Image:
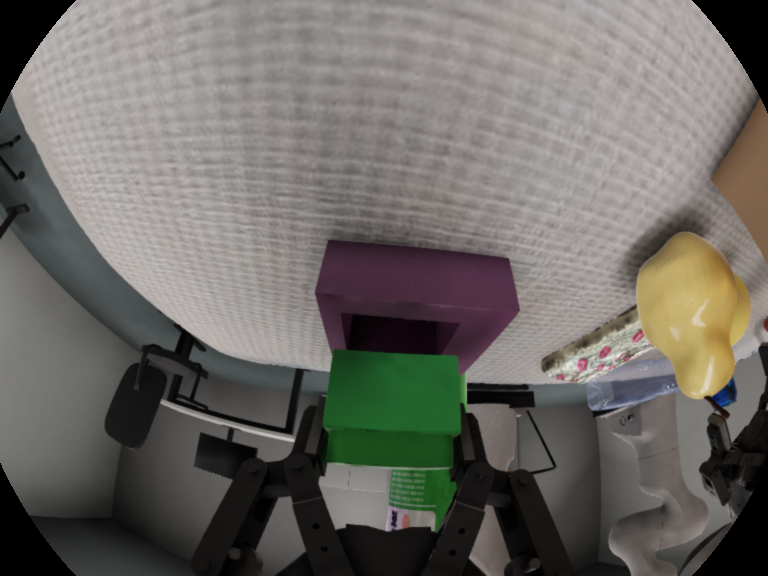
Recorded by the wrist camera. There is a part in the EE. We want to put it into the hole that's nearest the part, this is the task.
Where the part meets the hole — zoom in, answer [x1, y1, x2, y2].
[230, 250, 480, 500]
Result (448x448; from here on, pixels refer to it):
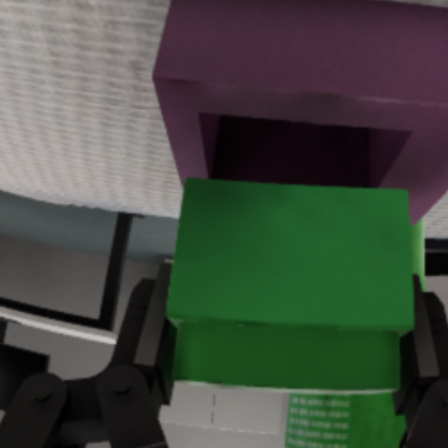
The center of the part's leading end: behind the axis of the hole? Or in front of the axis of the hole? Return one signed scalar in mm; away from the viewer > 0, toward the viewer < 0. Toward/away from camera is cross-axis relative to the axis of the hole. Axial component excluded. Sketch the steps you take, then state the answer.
Leading end at (291, 223), hole at (297, 164)
Gap along the axis ≈ 20.6 mm
Pushed straight in, it lands at (295, 164)
Its miss has a component of 0.2 px toward the viewer
Scale that way ≈ 1.21 px/mm
Offset = 0.2 / 1.21 = 0.2 mm
Final answer: -0.2
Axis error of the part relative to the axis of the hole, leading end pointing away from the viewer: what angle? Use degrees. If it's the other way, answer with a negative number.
3
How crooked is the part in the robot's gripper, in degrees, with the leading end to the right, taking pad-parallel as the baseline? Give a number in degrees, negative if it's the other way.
0
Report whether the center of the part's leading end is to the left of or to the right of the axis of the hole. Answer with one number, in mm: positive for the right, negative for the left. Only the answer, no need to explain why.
-0.6
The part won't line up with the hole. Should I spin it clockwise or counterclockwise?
Spin it 2° clockwise.
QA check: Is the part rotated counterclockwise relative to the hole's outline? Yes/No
Yes
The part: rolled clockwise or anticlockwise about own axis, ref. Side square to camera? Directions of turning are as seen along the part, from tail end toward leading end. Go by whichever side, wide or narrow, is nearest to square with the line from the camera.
clockwise
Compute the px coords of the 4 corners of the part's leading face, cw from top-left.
(185, 177), (408, 189), (369, 253), (205, 244)
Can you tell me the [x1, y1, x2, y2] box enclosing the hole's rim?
[198, 112, 413, 201]
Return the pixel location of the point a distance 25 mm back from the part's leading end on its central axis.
(288, 299)
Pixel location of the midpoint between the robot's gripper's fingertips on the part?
(288, 294)
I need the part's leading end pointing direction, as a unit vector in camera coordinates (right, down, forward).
[0.06, -0.79, 0.61]
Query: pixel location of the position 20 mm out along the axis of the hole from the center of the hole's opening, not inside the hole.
(293, 221)
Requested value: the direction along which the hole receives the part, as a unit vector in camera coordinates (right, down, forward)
[0.07, -0.82, 0.56]
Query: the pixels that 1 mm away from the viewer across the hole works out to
1.2
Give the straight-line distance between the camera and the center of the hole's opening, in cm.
17.5 cm
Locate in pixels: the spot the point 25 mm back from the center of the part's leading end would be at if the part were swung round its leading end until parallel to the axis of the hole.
(286, 300)
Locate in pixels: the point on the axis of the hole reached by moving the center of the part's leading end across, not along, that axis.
(293, 223)
